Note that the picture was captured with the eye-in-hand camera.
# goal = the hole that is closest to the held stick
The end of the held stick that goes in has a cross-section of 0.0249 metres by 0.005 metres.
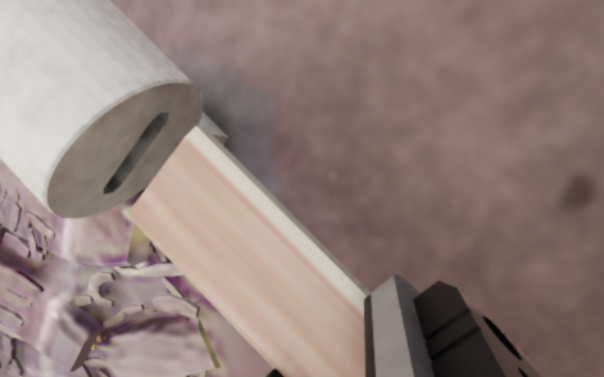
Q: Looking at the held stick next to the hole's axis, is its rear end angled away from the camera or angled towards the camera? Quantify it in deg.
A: away, 0.6°
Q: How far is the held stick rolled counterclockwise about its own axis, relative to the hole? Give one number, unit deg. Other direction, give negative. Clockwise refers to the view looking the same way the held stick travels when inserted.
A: 0.8
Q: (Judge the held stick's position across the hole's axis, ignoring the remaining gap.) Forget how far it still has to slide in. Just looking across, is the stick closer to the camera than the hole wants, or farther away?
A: closer
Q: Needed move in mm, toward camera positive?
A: -12.1 mm
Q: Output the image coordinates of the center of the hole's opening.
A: (135, 155)
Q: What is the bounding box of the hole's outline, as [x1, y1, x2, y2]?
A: [103, 112, 168, 194]
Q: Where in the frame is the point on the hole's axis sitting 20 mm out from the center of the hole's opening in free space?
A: (193, 215)
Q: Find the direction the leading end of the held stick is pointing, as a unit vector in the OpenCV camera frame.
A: [-0.71, -0.71, 0.07]
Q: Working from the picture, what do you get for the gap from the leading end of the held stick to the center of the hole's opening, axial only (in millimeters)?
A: 12.1 mm
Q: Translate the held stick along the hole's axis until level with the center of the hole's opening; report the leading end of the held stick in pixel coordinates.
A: (123, 130)
